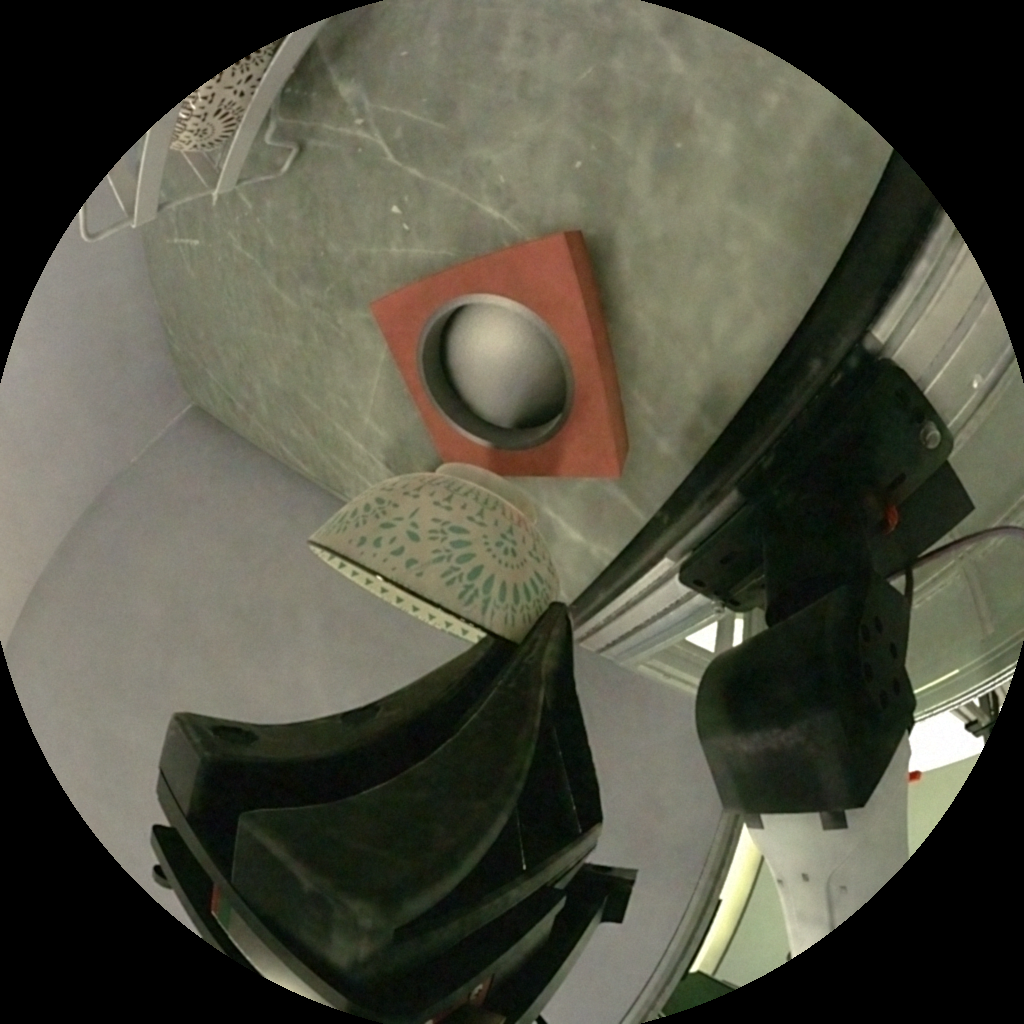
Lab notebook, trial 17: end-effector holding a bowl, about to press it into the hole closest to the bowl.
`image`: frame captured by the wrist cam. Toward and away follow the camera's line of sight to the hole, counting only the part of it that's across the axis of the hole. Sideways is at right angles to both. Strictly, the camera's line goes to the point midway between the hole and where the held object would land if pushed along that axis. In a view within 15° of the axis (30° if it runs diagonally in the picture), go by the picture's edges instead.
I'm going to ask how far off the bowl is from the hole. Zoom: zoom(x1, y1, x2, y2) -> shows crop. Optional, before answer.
zoom(290, 270, 800, 780)
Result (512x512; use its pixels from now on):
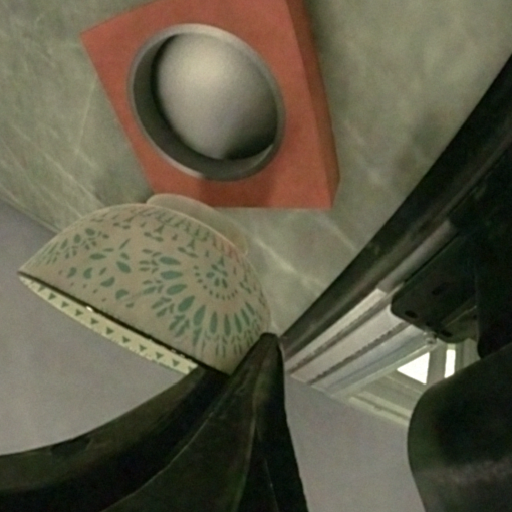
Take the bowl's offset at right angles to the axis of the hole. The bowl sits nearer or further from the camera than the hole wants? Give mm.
Further, 24.1 mm.
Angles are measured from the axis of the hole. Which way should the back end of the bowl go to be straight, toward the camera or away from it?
Toward the camera, by 12°.
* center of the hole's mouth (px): (199, 109)
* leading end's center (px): (196, 228)
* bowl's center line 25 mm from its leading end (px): (173, 273)
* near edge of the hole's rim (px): (242, 51)
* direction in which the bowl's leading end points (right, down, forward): [0.39, -0.82, 0.41]
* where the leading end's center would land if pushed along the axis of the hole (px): (229, 179)
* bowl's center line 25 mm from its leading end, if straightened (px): (171, 266)
